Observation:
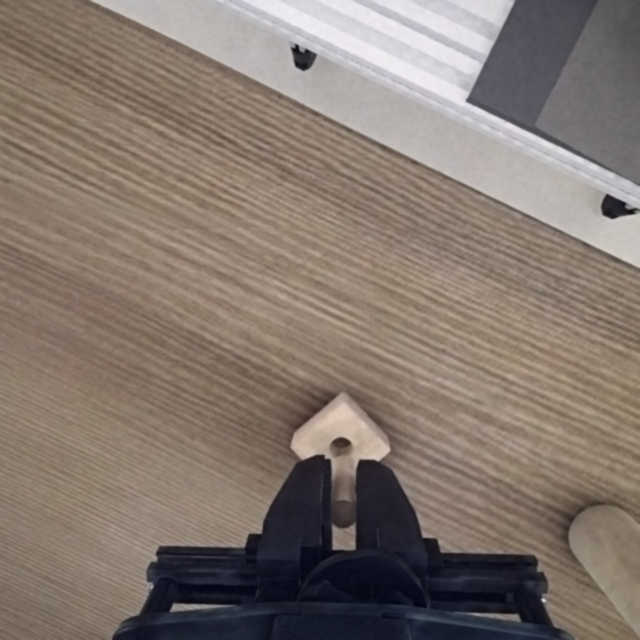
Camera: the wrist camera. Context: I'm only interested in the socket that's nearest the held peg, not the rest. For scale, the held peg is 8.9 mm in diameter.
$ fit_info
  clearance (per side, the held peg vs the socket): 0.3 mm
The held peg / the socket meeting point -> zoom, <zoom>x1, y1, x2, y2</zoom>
<zoom>290, 410, 400, 520</zoom>
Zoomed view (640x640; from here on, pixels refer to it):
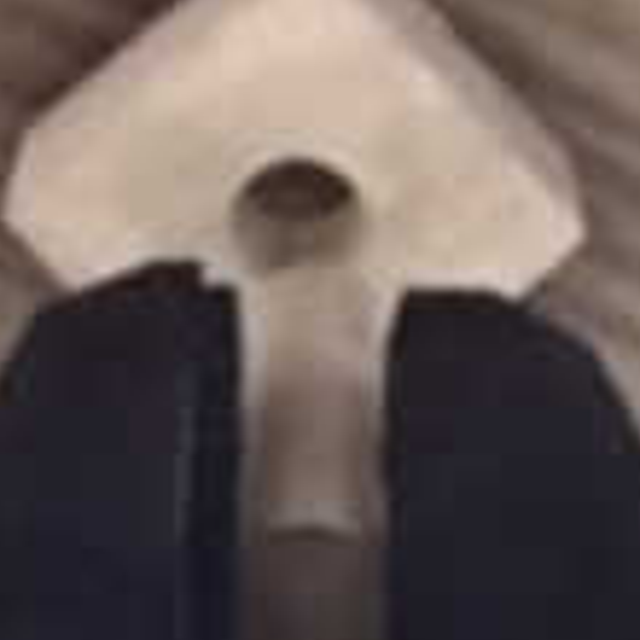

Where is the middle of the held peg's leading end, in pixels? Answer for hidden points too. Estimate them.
(319, 322)

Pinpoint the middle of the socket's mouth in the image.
(298, 228)

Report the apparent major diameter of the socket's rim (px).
138 px

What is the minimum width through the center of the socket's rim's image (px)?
132 px

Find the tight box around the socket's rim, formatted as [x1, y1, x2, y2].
[229, 161, 367, 294]

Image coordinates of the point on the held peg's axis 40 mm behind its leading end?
(311, 558)

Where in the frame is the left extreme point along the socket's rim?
(228, 227)

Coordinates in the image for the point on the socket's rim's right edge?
(367, 229)

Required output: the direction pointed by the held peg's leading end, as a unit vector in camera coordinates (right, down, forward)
[0.06, -0.03, 1.00]

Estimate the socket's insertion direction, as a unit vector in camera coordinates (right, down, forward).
[0.05, -0.12, 0.99]

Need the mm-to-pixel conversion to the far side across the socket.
13.6

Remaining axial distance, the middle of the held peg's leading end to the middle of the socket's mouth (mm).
9.1 mm

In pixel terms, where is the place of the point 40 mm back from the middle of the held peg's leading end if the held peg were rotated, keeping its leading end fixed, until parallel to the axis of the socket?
(320, 620)

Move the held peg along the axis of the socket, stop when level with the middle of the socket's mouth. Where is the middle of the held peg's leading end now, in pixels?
(319, 271)

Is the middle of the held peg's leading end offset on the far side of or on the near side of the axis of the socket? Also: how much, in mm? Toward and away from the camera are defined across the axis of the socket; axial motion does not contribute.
far side, 3.1 mm

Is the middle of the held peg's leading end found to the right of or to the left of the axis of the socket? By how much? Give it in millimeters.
right, 1.5 mm

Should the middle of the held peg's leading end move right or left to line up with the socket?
left

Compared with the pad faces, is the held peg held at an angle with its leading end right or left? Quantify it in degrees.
0 degrees

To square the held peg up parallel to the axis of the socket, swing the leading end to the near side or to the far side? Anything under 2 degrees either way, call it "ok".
near side
